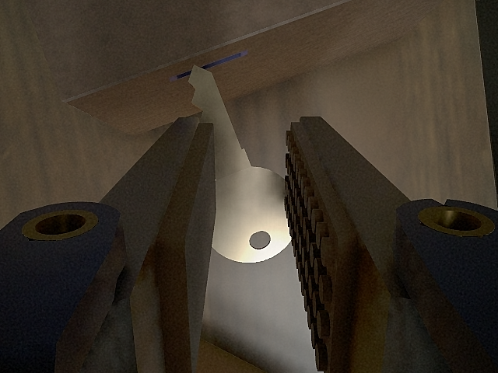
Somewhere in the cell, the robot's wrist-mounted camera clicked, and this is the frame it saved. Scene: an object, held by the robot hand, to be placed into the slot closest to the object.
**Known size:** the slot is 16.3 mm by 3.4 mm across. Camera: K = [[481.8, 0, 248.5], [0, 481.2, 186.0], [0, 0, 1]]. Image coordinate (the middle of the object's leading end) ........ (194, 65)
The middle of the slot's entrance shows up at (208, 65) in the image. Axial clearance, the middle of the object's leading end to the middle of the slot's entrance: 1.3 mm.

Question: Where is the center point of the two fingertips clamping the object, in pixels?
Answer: (249, 171)
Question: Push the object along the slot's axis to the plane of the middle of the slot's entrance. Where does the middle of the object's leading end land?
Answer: (192, 59)
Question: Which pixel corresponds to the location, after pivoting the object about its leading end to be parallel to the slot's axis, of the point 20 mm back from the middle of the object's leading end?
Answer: (226, 150)
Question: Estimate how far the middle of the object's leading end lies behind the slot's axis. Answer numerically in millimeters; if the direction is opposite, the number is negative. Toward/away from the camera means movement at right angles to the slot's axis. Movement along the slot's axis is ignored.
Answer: -9.7
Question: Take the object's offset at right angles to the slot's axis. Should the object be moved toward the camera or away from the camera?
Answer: away from the camera
